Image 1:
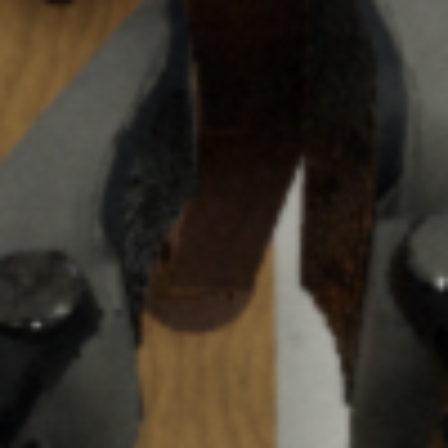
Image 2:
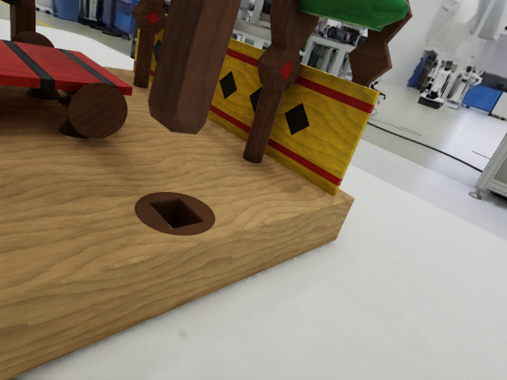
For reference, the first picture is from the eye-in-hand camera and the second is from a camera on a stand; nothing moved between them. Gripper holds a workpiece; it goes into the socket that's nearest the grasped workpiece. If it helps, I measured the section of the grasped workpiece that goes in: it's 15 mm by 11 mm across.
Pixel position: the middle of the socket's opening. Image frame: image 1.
[194, 271]

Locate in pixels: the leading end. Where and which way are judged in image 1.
[209, 268]

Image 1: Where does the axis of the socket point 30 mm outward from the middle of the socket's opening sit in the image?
[205, 231]

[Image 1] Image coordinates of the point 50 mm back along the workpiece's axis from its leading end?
[240, 150]

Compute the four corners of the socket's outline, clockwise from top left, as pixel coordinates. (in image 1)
[158, 244], [230, 247], [229, 299], [156, 296]

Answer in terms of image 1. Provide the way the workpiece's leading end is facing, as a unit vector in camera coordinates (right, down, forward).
[-0.09, 0.52, 0.85]

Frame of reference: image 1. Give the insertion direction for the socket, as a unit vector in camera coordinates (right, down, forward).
[-0.09, 0.45, 0.89]

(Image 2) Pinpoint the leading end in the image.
[173, 125]

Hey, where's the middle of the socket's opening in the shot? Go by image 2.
[176, 211]

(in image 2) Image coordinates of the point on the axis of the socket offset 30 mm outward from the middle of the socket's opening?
[193, 132]

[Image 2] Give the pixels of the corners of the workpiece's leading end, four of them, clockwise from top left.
[148, 115], [175, 119], [198, 135], [170, 132]

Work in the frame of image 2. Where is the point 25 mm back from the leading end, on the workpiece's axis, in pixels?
[196, 37]

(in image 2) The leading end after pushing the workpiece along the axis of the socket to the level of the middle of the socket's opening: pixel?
[156, 216]

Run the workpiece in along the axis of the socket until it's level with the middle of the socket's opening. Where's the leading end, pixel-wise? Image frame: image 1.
[196, 307]

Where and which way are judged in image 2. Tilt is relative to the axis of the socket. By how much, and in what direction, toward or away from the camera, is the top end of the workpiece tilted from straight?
3° away from the camera

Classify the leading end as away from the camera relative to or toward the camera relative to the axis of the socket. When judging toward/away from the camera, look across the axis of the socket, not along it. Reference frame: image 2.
toward

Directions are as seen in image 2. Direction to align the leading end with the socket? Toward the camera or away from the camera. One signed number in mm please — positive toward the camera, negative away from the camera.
-5.2

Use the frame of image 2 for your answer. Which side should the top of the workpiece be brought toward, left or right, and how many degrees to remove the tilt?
Left, 4°

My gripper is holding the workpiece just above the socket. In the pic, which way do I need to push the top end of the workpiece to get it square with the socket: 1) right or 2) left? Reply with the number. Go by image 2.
2
